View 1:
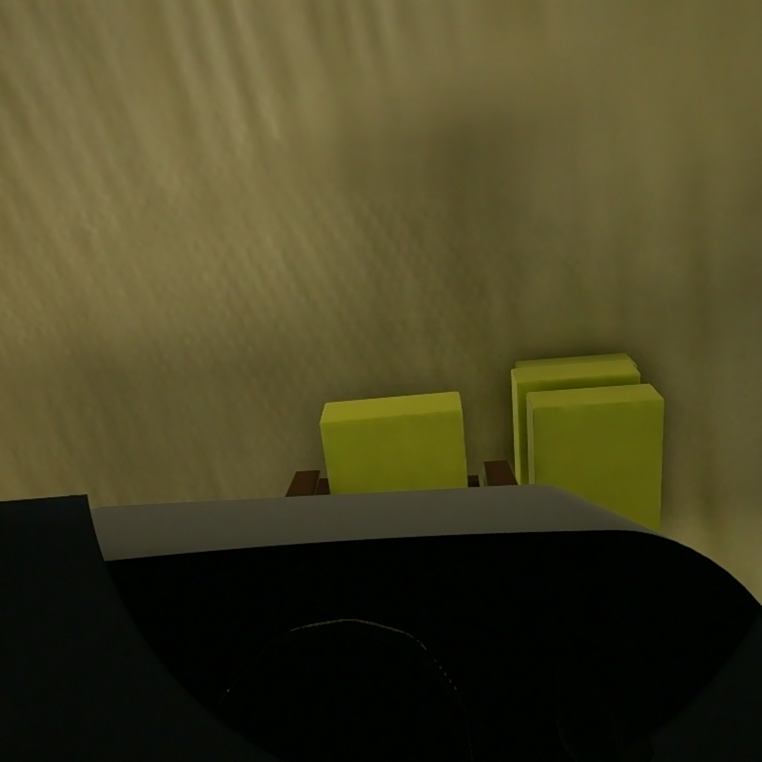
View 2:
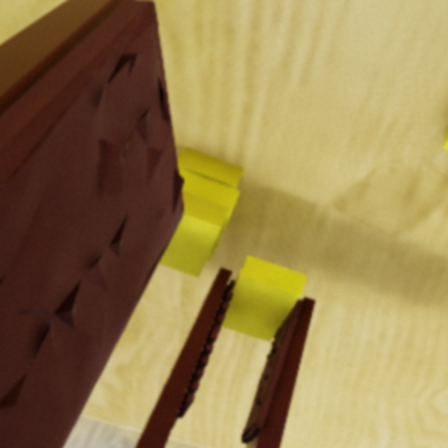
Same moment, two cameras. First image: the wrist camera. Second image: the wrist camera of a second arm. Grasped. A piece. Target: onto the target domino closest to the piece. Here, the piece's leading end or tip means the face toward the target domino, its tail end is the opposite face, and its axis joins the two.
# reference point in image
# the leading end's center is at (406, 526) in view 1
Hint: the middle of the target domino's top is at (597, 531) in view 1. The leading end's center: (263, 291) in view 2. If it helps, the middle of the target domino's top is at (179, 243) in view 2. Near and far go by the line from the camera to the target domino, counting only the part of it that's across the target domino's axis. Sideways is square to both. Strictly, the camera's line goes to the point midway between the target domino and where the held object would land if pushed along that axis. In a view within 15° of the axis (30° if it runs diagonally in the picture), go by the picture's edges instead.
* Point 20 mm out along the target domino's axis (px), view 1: (632, 606)
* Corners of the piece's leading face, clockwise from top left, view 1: (324, 402), (458, 390), (478, 636), (360, 643)
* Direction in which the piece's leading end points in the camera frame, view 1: [0.04, -0.36, 0.93]
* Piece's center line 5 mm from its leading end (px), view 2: (258, 304)
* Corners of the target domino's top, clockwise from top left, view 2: (157, 204), (222, 227), (199, 278), (141, 258)
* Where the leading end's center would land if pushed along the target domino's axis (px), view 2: (266, 280)
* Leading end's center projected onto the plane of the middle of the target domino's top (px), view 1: (406, 514)
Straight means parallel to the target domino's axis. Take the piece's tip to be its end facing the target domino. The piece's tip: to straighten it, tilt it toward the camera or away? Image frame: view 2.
Toward, by 2°.
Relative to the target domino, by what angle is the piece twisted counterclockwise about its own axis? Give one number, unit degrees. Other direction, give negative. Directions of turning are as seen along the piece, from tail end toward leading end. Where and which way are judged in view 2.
+1
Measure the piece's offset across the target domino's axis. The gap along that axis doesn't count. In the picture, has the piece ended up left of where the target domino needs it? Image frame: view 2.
No
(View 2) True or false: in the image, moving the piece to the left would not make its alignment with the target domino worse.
True
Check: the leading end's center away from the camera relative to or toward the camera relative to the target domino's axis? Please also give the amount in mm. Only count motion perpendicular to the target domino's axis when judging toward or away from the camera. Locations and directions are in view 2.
6.4 mm away
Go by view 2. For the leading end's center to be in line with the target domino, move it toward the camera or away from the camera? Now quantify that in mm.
6.4 mm toward
